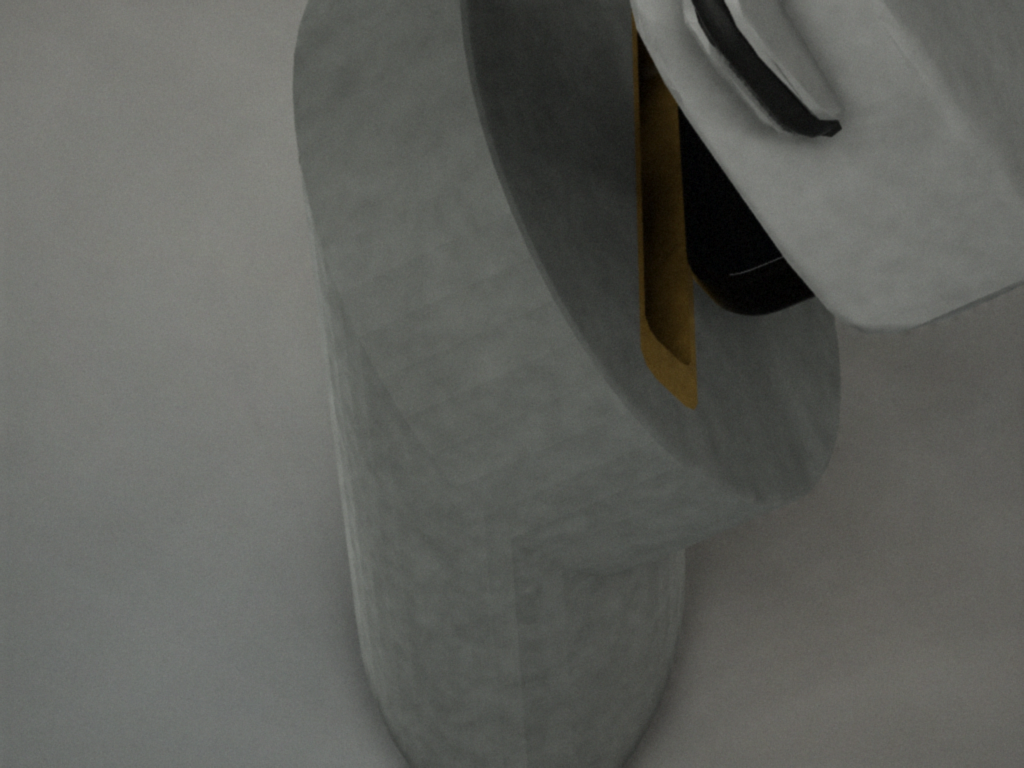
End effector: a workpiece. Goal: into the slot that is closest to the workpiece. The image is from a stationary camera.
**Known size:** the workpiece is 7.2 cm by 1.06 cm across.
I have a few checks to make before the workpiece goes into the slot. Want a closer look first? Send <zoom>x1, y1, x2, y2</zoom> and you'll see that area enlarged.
<zoom>390, 0, 960, 570</zoom>
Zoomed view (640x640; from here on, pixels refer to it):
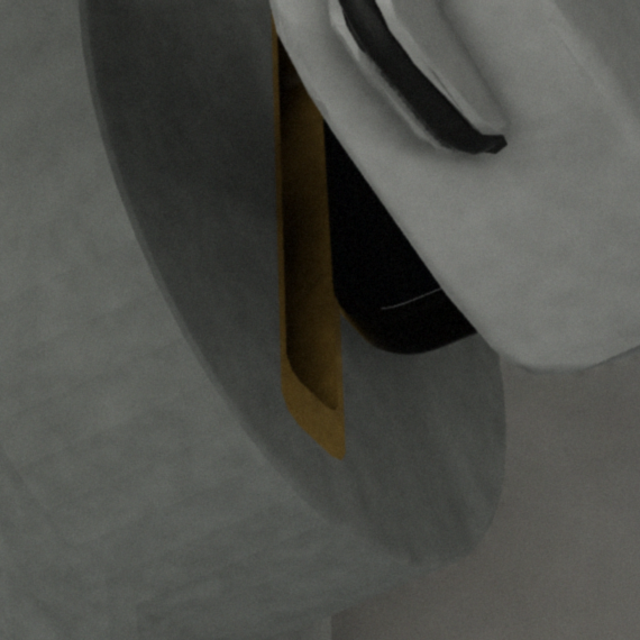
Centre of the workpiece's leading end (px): (336, 187)
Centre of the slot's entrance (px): (306, 207)
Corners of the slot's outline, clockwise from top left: (276, 8), (324, 58), (338, 418), (286, 368)
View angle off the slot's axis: 67 deg
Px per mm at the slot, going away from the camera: 2.6
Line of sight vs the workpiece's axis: 70 deg
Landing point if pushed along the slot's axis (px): (301, 204)
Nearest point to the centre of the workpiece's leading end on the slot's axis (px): (341, 191)

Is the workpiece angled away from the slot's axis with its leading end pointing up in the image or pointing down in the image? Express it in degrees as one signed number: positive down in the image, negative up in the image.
-2

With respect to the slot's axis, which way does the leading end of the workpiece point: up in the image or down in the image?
Up

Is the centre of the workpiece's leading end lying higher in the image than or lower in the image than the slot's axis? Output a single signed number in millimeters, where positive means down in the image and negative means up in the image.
-0.8

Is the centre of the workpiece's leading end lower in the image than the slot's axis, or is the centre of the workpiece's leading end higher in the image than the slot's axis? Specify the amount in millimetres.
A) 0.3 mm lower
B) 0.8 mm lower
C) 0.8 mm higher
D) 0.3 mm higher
C

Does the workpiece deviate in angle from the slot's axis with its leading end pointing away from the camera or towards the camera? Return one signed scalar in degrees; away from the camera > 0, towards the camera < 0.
-2

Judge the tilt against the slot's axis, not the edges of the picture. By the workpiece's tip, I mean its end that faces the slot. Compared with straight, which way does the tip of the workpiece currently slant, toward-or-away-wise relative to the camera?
Toward the camera

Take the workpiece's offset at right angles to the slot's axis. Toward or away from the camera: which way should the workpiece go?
Away from the camera

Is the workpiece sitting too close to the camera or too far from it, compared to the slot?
Too close

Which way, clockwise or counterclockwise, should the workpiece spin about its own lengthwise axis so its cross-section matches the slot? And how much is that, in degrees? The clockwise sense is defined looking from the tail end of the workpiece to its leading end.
Clockwise, 1 deg

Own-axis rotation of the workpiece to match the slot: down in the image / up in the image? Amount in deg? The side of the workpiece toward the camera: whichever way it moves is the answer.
Up, 1 deg
